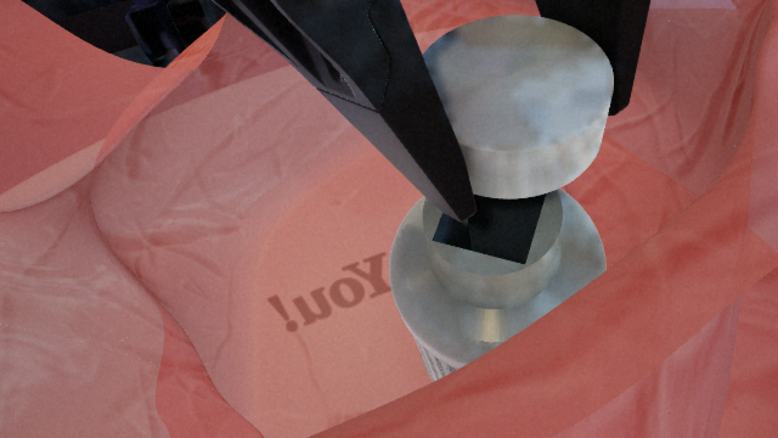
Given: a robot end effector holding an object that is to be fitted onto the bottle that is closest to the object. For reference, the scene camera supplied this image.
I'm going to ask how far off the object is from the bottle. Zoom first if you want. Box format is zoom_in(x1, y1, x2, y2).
zoom_in(360, 60, 690, 390)
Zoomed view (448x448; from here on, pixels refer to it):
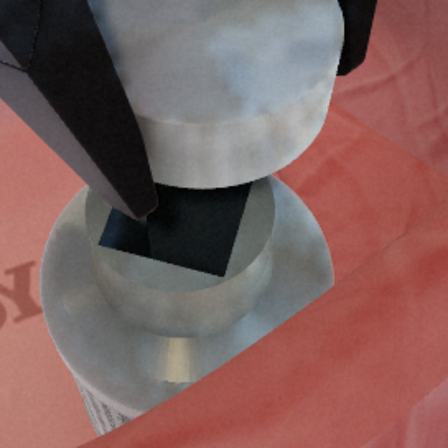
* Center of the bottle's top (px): [177, 205]
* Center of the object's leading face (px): [200, 90]
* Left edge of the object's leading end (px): [78, 94]
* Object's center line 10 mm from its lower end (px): [202, 44]
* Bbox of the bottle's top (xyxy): [85, 129, 274, 290]
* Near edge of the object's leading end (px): [204, 188]
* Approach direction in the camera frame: [0.17, 0.49, 0.85]
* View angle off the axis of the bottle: 30.0°
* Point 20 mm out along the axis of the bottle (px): [174, 136]
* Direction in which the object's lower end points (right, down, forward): [0.13, 0.57, 0.81]
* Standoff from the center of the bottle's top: 12 mm
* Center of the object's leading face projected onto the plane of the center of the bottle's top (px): [200, 132]

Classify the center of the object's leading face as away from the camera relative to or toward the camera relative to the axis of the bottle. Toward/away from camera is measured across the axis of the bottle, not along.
Away

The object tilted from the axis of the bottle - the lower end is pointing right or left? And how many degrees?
1.9° left

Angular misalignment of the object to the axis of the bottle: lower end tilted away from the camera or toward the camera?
Toward

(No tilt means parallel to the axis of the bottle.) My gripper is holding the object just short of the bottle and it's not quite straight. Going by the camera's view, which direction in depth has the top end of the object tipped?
Away from the camera
